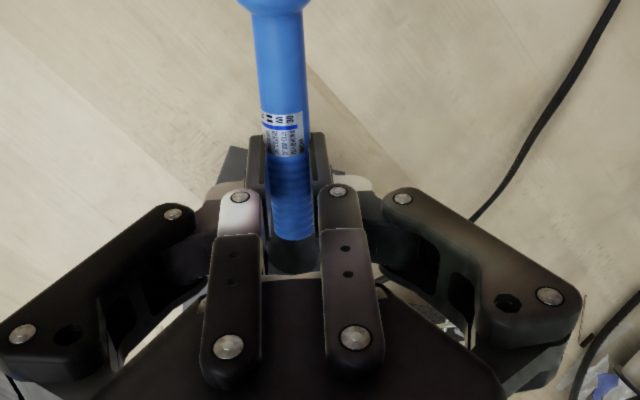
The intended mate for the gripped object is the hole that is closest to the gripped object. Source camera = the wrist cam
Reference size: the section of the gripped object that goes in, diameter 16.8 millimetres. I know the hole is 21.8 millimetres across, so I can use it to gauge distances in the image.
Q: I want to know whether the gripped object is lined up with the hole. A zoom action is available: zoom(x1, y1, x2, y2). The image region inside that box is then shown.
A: zoom(140, 70, 400, 330)
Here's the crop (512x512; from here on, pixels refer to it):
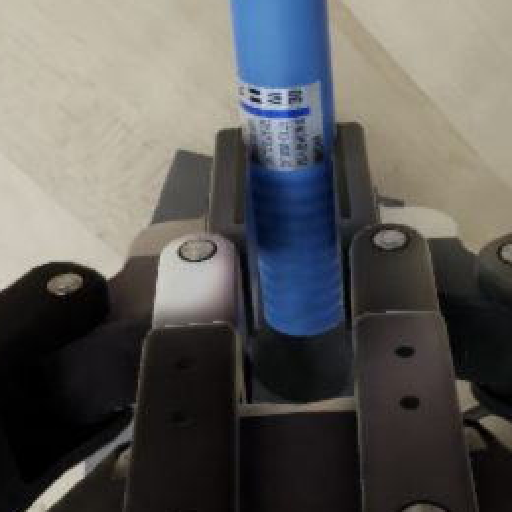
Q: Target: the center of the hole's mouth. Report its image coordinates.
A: (301, 359)
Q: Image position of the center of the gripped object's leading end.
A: (305, 311)
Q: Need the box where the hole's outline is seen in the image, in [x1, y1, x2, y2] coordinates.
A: [248, 318, 354, 403]
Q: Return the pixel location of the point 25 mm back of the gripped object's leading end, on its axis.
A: (296, 206)
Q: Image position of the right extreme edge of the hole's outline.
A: (353, 373)
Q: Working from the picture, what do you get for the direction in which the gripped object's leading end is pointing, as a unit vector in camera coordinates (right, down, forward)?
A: [0.04, 0.83, 0.56]
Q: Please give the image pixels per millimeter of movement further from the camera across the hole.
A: 3.8
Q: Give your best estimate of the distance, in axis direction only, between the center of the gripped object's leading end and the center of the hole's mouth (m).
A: 0.0056
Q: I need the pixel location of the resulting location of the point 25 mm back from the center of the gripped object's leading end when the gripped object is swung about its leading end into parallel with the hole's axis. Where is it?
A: (328, 223)
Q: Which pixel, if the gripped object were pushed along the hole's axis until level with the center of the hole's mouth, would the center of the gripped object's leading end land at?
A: (300, 329)
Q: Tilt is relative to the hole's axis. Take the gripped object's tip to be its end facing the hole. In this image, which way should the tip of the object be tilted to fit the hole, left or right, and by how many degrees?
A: Left, 16 degrees
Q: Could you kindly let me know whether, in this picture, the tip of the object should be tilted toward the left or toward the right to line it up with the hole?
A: The tip should be tilted toward the left.
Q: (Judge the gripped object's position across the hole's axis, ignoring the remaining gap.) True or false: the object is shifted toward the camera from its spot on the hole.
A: False
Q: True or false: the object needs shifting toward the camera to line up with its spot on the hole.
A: True
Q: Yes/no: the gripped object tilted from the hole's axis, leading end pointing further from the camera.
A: no
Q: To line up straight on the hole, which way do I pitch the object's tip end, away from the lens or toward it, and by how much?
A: Away from the lens, 9°
